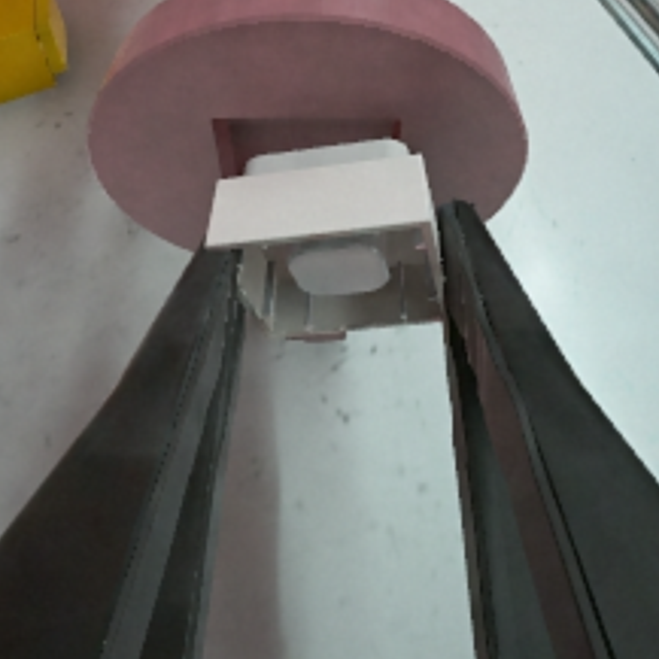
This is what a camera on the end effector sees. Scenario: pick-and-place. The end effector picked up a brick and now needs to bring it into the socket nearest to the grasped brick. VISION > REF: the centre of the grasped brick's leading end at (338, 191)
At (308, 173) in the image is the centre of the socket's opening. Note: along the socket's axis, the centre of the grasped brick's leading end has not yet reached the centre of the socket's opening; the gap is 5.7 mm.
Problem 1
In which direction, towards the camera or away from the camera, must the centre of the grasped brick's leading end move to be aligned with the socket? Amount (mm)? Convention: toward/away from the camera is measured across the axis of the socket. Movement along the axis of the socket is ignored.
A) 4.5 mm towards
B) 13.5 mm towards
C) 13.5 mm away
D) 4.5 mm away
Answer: D
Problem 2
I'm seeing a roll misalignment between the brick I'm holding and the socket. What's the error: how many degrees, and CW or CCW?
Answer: 12° CCW
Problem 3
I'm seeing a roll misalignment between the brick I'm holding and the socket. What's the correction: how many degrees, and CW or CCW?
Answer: 12° CW
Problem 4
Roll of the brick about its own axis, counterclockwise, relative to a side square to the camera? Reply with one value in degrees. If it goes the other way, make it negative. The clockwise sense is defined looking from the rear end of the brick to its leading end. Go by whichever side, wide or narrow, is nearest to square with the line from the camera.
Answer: 12
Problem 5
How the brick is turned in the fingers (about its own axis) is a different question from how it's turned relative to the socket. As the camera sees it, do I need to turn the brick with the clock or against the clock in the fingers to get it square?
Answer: with
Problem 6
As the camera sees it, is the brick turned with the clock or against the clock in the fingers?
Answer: against
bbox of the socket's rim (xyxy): [210, 118, 402, 219]
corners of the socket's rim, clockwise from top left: (210, 118), (402, 119), (390, 219), (229, 218)
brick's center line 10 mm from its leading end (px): (338, 255)
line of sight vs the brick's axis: 61°
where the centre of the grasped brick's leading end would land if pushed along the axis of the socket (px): (338, 160)
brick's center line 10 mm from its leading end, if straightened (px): (338, 256)
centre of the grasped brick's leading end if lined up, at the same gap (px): (306, 205)
